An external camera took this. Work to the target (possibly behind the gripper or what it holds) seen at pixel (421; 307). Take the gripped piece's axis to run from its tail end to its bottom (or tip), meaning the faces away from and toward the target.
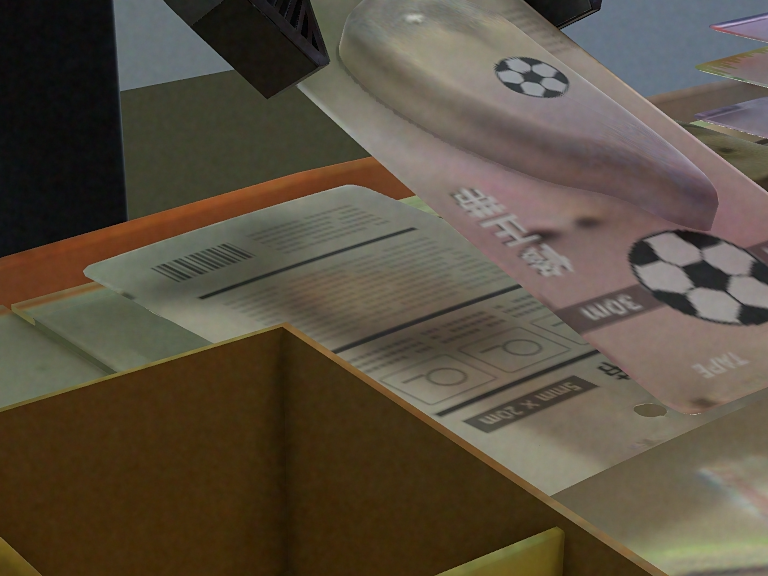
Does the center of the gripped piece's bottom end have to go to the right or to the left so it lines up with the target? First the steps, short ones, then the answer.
Bottom at (548, 154), target at (421, 307)
Gap along the axis ≈ 38.0 mm
Pushed straight on, it lands at (541, 309)
Its miss has a component of 119.7 px to the right
Scale that way ≈ 4.26 px/mm
Offset = 119.7 / 4.26 = 28.1 mm
So: Left

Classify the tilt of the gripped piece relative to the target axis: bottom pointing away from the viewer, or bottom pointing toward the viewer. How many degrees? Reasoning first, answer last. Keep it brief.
If it were straight, the gripped piece would be seen about 73° from end-on
It's seen about 59° from end-on
Its tail end leans 73 - 59 = 14° toward the viewer, so its bottom points away from the viewer
So: Away, 14°

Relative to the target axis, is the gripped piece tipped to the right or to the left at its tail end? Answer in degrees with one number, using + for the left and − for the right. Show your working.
Bottom at (548, 154)
10 mm back along its center line: (559, 117)
If it were straight, that would be at (550, 111)
The difference has a component of 8.9 px to the right
At about 4.53 px/mm, that's 8.9 / 4.53 = 2.0 mm
Its tail end leans asin(2.0 / 10) = 12° that way, so its bottom points to the left
So: -12
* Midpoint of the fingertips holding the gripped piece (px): (454, 101)
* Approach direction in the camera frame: [0.00, 0.92, 0.38]
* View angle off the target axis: 67°
